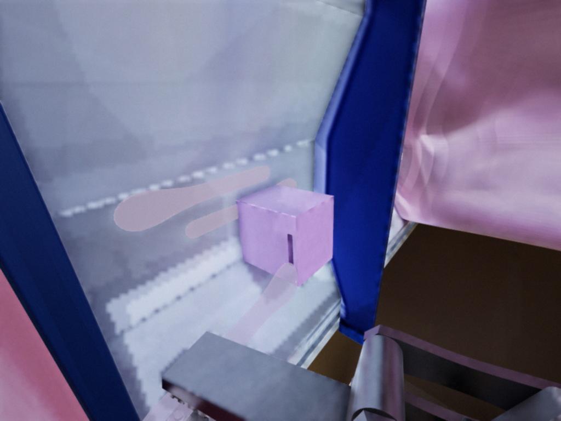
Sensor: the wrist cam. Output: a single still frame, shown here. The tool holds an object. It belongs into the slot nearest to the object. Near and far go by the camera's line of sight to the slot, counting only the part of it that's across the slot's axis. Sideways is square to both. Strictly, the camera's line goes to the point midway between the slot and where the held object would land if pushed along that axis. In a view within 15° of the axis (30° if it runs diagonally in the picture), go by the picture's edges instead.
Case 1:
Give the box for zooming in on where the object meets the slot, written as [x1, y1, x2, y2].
[190, 190, 370, 370]
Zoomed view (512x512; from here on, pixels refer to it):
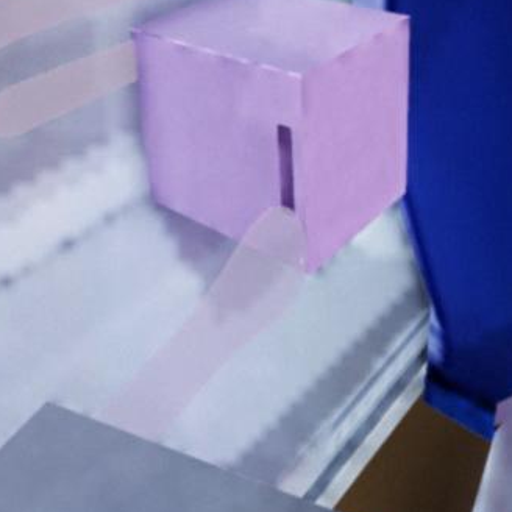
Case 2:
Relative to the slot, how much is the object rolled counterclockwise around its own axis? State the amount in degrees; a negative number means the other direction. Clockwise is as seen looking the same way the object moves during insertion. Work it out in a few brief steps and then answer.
Across its leading end, its midline runs from (297,212) to (307,248)
Matched to the slot, that would run from (302,212) to (301,248)
So it's rolled about 19° counterclockwise
Answer: 19
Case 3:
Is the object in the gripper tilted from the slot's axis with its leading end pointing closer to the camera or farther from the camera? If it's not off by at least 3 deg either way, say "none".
Farther
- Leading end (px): (302,230)
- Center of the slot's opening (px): (286,171)
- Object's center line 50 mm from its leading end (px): (200,345)
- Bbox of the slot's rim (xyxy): [277, 123, 295, 217]
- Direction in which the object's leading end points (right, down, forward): [0.43, -0.23, 0.87]
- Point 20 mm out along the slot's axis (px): (230,209)
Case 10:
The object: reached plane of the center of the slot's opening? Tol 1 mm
Yes
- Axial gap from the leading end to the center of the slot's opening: 0.5 mm
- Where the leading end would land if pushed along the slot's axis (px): (303,229)
